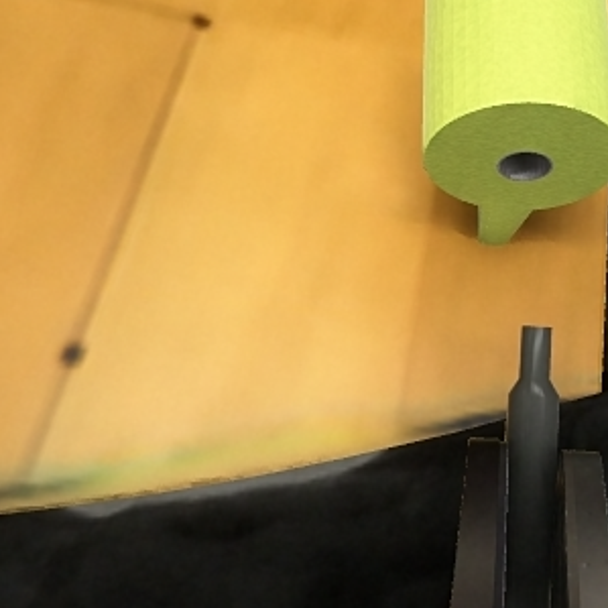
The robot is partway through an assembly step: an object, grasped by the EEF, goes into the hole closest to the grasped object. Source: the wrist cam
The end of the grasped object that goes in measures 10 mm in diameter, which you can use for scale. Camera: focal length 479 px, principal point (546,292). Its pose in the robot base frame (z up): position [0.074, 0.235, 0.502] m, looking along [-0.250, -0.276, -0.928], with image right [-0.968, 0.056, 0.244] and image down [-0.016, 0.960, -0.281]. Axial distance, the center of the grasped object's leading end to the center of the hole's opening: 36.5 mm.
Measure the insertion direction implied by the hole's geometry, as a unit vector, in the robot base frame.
[0.00, -1.00, 0.00]
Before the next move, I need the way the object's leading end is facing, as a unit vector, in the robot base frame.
[-0.05, -0.98, 0.21]
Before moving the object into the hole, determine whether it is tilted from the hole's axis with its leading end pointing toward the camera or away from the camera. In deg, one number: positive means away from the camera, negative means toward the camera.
-11
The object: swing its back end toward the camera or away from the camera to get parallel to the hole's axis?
Toward
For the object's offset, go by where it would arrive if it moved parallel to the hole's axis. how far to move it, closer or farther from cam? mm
farther, 2.4 mm
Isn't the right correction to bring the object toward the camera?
No
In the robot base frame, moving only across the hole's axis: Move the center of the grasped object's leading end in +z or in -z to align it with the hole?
-z
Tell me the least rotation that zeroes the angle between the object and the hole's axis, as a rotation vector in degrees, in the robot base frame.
[12, 0, 3]
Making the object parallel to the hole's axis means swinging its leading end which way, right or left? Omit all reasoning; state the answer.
Left
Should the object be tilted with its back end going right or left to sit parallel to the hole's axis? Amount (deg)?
Right, 6°
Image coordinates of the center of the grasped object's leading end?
(536,326)
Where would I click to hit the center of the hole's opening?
(525,167)
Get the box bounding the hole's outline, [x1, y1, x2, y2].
[498, 152, 551, 180]
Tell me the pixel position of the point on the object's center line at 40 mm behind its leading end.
(526,540)
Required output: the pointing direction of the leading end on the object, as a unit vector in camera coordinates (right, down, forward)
[0.05, -0.99, 0.09]
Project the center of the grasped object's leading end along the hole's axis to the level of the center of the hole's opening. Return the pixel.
(528,160)
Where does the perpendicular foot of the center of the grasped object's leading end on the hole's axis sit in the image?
(533,329)
